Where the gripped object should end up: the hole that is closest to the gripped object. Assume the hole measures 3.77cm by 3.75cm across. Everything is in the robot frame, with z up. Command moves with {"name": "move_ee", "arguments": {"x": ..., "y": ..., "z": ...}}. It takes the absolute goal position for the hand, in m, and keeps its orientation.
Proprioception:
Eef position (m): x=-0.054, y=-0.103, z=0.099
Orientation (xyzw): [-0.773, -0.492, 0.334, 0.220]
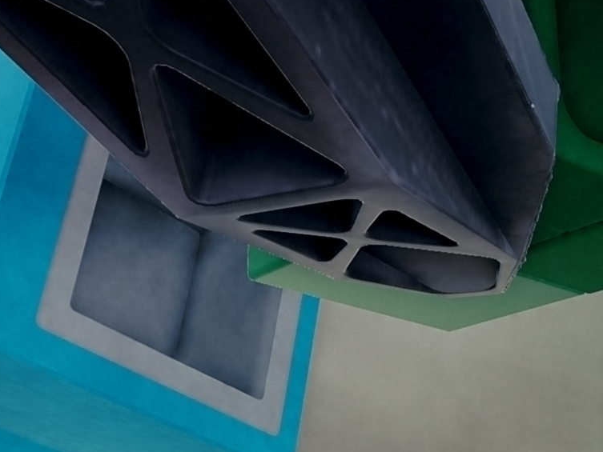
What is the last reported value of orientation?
[-0.773, -0.492, 0.334, 0.220]
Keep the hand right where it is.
{"name": "move_ee", "arguments": {"x": -0.054, "y": -0.103, "z": 0.099}}
